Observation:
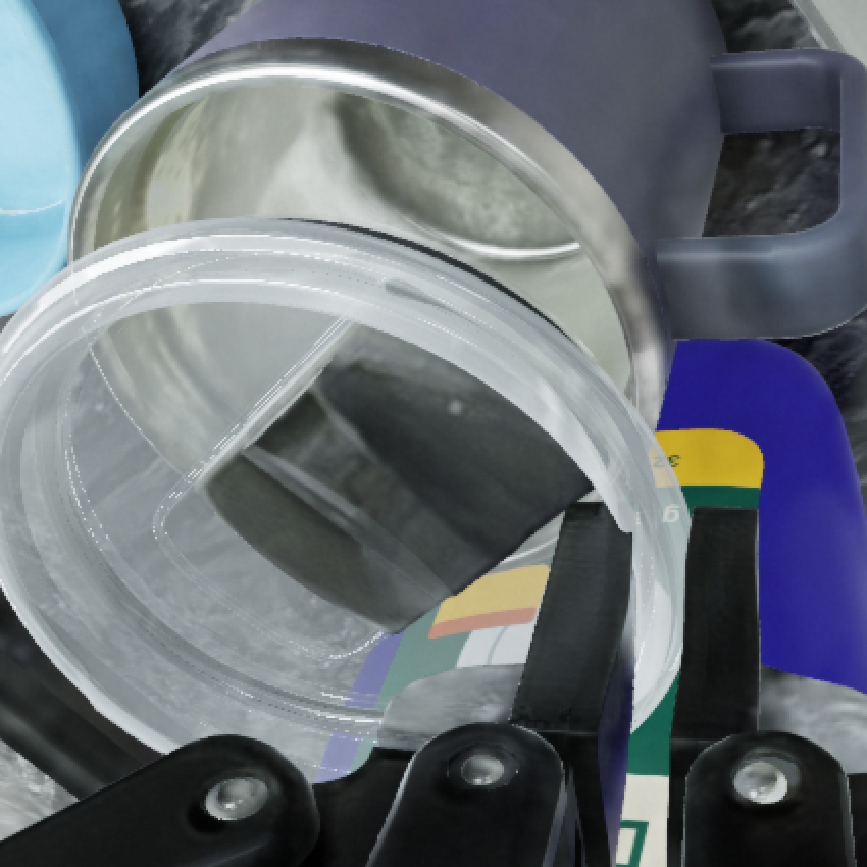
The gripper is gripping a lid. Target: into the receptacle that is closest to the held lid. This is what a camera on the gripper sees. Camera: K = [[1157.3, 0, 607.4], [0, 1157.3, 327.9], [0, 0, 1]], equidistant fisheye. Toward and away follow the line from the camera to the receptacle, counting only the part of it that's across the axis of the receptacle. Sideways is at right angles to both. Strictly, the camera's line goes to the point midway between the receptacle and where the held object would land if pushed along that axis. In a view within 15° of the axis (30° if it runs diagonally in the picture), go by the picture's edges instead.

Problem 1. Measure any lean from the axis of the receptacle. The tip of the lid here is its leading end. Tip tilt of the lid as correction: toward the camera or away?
As correction, the tip should be tilted 9° toward the camera.
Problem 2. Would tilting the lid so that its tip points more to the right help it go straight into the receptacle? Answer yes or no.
yes
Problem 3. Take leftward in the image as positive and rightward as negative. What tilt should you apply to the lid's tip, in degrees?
-3°
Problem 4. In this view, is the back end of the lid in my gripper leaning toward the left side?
No
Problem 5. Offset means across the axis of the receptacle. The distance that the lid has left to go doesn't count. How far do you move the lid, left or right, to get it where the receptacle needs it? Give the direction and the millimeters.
9 mm left
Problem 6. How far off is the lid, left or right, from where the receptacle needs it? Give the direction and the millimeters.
9 mm right
